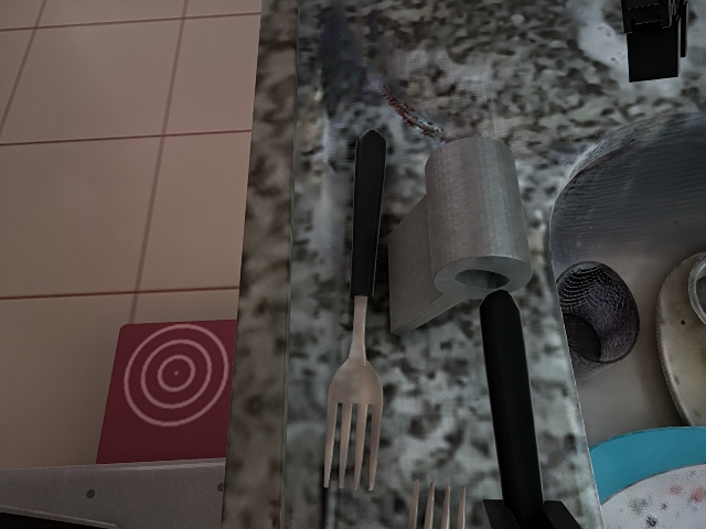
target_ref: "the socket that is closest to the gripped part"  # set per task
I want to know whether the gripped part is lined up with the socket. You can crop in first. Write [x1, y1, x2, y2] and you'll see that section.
[370, 190, 620, 440]
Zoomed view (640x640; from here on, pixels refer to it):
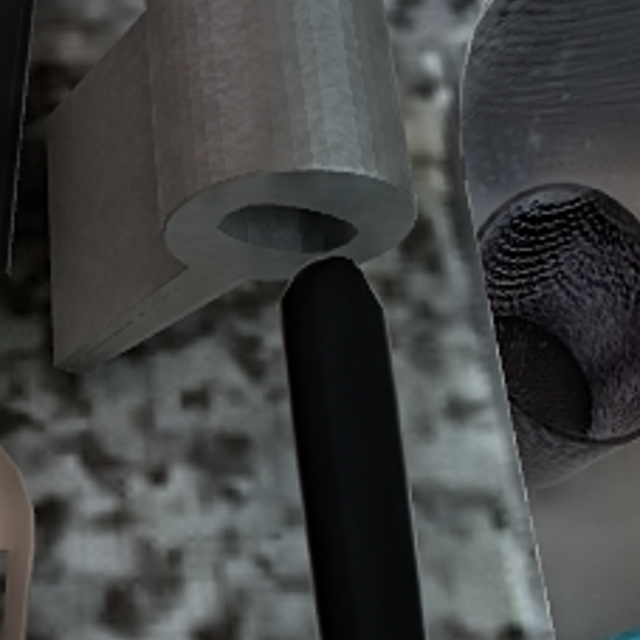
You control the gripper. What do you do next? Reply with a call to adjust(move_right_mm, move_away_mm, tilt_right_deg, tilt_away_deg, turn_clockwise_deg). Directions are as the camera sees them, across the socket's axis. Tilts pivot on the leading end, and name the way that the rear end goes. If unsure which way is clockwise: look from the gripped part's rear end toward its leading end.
adjust(-4.8, 0.5, 0, 0, 0)
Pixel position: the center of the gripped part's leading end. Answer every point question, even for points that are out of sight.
[327, 268]
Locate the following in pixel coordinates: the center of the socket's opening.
[288, 229]
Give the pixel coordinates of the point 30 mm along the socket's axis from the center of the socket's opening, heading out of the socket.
[311, 426]
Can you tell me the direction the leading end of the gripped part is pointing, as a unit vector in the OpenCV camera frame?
[0.00, -0.88, 0.47]
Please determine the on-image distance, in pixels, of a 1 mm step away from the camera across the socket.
3.0
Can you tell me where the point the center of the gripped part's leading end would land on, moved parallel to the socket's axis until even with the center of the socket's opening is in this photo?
[321, 224]
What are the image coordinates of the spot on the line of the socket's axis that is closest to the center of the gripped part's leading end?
[293, 272]
